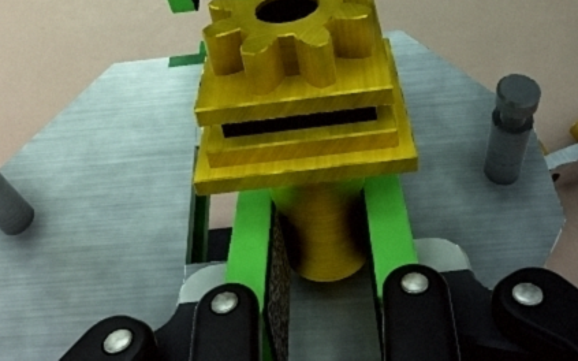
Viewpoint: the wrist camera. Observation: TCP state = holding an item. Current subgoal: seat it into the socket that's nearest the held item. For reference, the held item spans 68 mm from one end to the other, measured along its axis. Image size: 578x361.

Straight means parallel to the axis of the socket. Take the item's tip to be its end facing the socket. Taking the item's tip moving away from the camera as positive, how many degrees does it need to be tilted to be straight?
16°

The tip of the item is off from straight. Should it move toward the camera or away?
away

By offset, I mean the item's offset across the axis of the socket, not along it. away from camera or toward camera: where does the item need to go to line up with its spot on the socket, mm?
away from camera, 25 mm

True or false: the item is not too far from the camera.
True

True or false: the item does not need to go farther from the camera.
False

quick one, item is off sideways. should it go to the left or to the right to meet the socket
to the left

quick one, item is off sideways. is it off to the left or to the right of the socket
to the right
